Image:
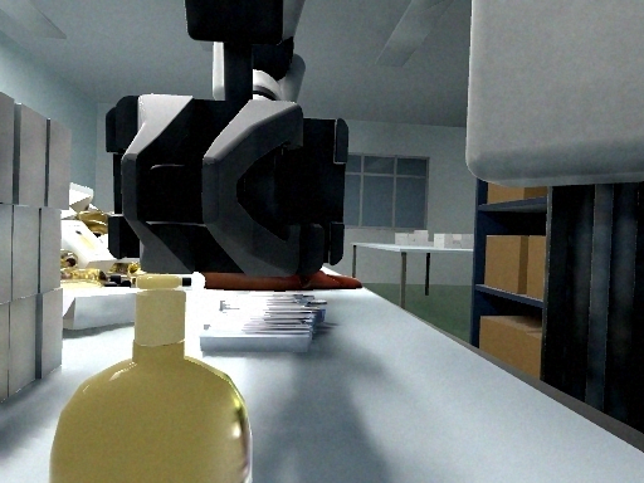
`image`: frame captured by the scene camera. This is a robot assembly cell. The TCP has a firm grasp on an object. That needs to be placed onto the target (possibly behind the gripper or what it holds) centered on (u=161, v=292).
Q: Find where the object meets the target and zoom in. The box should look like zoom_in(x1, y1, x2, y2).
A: zoom_in(80, 140, 260, 320)
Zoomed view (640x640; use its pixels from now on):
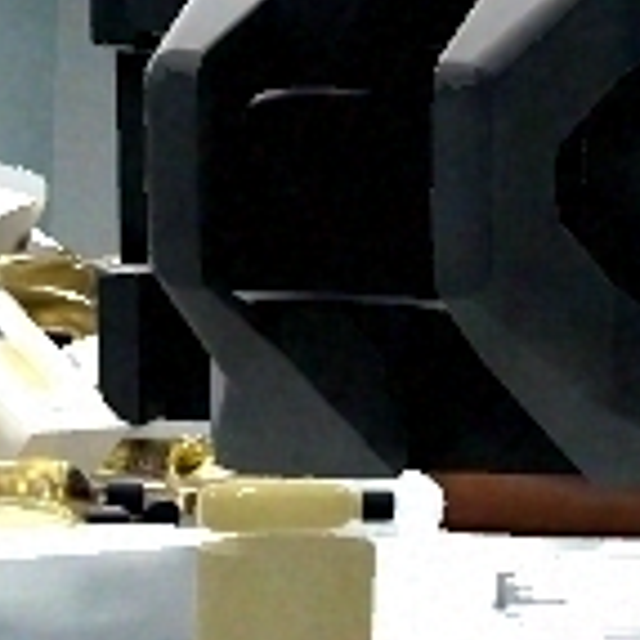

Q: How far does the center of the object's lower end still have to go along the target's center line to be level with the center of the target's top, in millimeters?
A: 16 mm

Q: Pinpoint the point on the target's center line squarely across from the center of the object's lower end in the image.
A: [294, 304]

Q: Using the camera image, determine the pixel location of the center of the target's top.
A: [287, 544]

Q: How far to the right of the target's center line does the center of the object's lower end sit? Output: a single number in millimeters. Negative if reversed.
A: 4

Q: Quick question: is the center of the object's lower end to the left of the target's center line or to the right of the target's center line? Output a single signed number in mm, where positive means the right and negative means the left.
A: 4

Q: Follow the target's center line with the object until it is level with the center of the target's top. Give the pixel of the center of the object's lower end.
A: [342, 540]

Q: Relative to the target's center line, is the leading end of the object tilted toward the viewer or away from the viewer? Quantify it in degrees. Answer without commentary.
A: 2° toward
